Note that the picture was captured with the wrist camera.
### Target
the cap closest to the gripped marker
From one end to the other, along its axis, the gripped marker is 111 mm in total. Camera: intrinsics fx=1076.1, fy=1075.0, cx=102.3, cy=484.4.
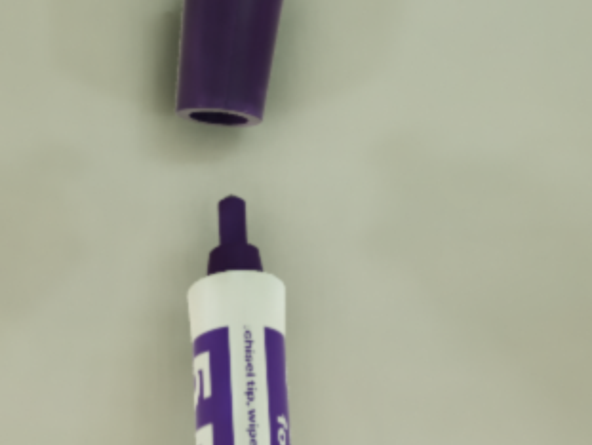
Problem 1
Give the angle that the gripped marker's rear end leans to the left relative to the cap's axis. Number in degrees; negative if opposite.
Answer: -9

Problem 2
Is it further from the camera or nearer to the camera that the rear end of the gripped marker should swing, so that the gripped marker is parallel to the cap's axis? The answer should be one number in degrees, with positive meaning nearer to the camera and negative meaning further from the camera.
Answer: -22

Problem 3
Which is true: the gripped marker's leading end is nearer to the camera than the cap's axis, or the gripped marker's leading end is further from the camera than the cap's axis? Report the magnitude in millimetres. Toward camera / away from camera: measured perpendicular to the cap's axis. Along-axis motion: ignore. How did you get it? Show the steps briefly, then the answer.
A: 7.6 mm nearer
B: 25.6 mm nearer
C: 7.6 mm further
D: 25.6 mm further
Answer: Leading end at [231, 194], cap at [218, 118]
Gap along the axis ≈ 14.5 mm
Pushed straight in, it lands at [241, 111]
Its miss has a component of 8.7 px nearer to the camera
Scale that way ≈ 1.14 px/mm
Offset = 8.7 / 1.14 = 7.6 mm
So: A

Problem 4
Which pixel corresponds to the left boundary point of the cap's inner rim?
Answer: [188, 115]

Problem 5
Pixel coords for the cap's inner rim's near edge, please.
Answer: [219, 111]

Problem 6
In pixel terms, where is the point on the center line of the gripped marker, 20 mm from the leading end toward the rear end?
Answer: [236, 295]

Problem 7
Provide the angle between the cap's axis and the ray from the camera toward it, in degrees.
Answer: 79

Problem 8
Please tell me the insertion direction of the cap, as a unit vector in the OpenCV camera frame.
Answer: [0.11, -0.98, -0.14]

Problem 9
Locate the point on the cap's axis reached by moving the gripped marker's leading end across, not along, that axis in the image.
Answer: [208, 197]
